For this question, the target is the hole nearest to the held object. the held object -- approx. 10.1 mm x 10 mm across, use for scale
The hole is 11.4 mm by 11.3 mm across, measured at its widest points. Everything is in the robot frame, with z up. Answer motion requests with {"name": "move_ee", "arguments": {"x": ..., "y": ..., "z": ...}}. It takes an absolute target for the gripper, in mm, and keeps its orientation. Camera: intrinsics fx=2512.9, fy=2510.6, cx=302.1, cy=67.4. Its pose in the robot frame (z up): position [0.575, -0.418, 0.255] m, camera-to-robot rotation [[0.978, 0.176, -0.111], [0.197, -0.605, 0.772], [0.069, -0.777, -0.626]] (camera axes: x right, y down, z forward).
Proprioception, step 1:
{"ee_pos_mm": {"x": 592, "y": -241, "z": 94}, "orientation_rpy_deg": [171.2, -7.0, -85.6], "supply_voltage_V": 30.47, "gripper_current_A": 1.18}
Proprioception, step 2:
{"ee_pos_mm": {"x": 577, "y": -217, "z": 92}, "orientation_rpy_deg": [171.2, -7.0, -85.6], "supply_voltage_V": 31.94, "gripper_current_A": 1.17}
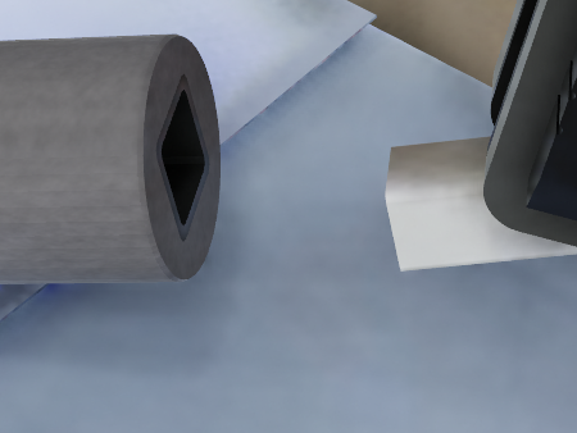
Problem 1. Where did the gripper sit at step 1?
{"x": 592, "y": -241, "z": 94}

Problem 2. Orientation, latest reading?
[171.2, -7.0, -85.6]

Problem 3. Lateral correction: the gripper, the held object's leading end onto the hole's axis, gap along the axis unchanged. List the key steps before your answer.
Now at {"x": 577, "y": -217, "z": 92}
Move by {"x": 0, "y": 8, "z": 1}
x: 577 + 0 = 577
y: -217 + 8 = -209
z: 92 + 1 = 93
Answer: {"name": "move_ee", "arguments": {"x": 577, "y": -209, "z": 93}}

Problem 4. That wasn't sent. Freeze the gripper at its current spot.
{"name": "move_ee", "arguments": {"x": 577, "y": -217, "z": 92}}
